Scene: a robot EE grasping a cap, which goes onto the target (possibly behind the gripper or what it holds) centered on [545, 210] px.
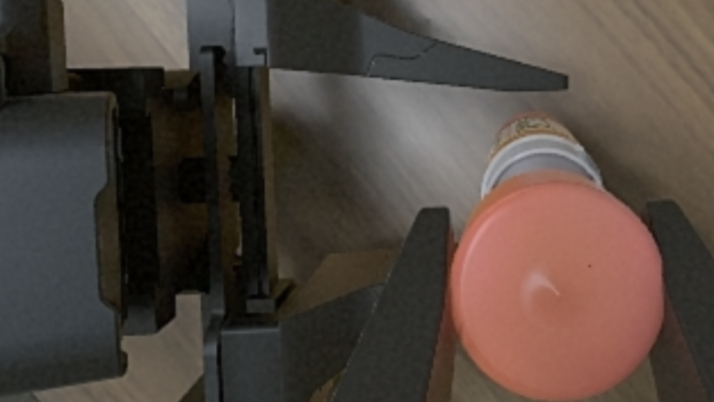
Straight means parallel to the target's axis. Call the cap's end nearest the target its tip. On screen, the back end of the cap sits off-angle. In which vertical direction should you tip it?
Down

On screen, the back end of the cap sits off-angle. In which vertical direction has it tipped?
Up

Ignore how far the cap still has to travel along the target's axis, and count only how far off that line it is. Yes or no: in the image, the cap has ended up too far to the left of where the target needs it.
Yes

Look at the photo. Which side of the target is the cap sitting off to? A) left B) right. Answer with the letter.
A

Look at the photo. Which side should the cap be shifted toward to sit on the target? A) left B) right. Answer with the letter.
B

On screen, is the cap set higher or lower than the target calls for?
lower
